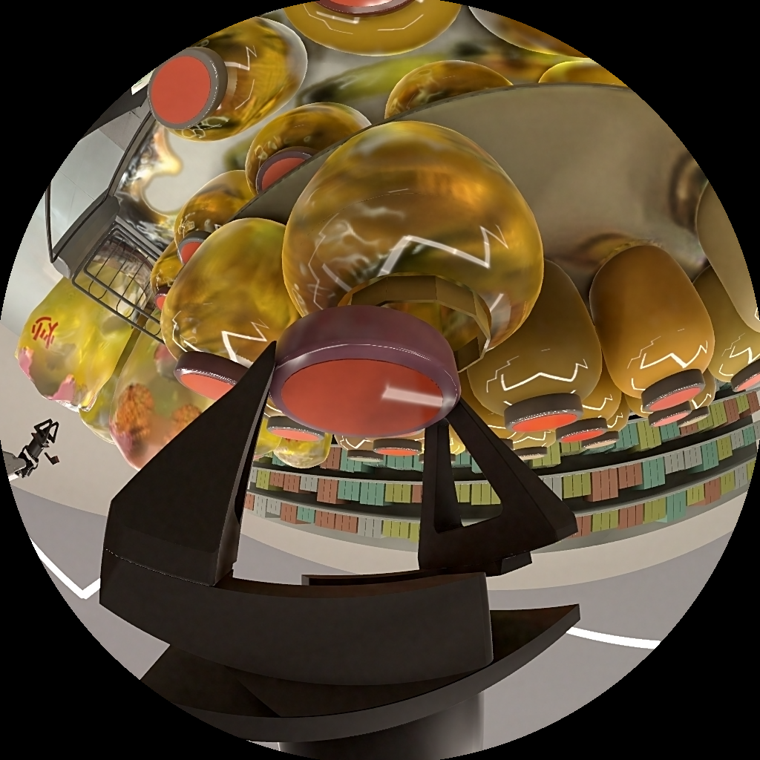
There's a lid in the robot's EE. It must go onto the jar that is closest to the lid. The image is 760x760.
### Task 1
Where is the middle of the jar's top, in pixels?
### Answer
(414,348)

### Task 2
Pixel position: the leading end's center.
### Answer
(363,373)

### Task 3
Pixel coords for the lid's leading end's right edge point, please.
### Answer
(452,373)

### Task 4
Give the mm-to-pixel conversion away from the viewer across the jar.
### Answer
1.3

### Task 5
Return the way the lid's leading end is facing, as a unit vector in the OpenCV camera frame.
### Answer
[0.00, -0.85, 0.53]

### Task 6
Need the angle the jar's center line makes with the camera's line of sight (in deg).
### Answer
59

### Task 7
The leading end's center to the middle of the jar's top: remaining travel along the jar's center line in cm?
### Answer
1.2 cm

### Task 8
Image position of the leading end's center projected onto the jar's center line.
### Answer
(414,374)

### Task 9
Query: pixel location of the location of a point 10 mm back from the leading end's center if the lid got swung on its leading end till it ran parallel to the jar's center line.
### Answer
(361,396)

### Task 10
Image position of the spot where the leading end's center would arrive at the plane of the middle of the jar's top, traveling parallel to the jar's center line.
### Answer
(366,348)

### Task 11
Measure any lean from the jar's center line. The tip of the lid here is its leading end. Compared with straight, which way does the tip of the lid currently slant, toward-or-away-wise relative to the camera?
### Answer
Away from the camera

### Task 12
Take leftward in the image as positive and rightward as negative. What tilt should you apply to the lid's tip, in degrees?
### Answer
-3°

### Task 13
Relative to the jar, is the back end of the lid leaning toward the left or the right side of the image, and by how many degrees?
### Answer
Toward the right side, 3 degrees

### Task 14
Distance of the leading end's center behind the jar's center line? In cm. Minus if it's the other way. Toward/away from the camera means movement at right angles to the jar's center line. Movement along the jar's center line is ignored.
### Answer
0.2
